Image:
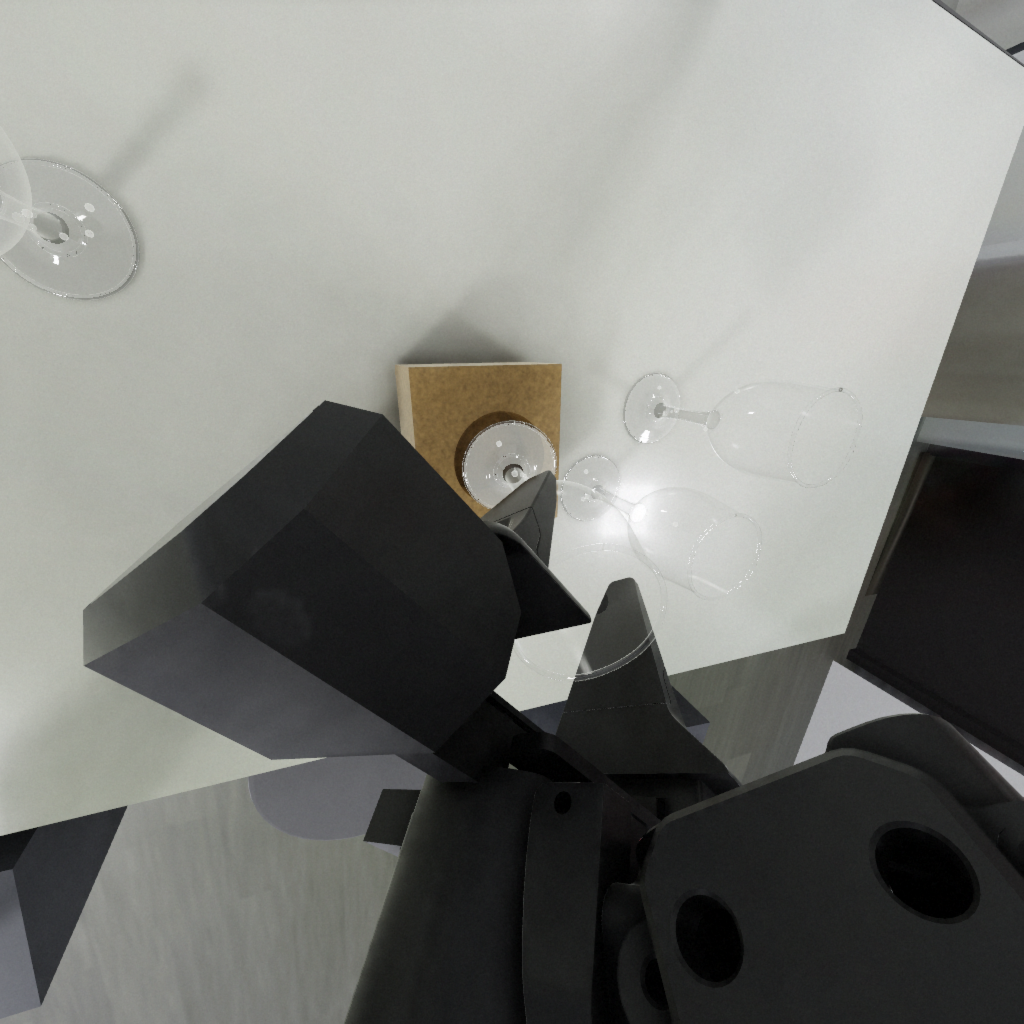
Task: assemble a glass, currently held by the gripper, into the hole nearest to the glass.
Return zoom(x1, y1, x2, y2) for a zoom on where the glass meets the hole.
zoom(320, 300, 770, 750)
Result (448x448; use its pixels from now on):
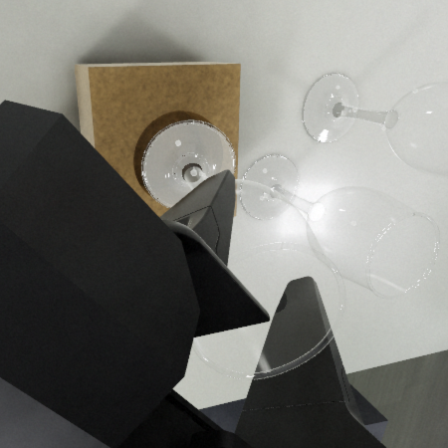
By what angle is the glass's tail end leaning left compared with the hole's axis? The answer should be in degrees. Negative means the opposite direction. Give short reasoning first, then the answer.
Leading end at [188, 166]
50 mm back along its center line: [206, 200]
If it were straight, that would be at [226, 190]
The difference has a component of 19.3 px left
At about 1.88 px/mm, that's 19.3 / 1.88 = 10.3 mm
Its tail end leans asin(10.3 / 50) = 12° that way, so its leading end points right
=> +12
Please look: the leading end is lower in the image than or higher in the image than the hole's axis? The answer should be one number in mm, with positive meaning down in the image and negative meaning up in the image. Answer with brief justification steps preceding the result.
Leading end at [188, 166], hole at [180, 159]
Gap along the axis ≈ 9.0 mm
Pushed straight in, it lands at [183, 163]
Its miss has a component of 4.3 px down in the image
Scale that way ≈ 1.62 px/mm
Offset = 4.3 / 1.62 = 2.7 mm
=> +2.7
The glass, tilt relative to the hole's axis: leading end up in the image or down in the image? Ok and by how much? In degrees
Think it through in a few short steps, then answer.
Leading end at [188, 166]
50 mm back along its center line: [206, 200]
If it were straight, that would be at [226, 190]
The difference has a component of 8.7 px down in the image
At about 1.96 px/mm, that's 8.7 / 1.96 = 4.4 mm
Its tail end leans asin(4.4 / 50) = 5° that way, so its leading end points up in the image
=> up, 5 degrees
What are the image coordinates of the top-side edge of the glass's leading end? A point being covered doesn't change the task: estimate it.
[189, 119]
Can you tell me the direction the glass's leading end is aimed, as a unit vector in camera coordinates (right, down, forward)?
[-0.17, -0.42, 0.89]
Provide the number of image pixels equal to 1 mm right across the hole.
1.6
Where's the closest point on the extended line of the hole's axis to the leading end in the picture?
[185, 162]
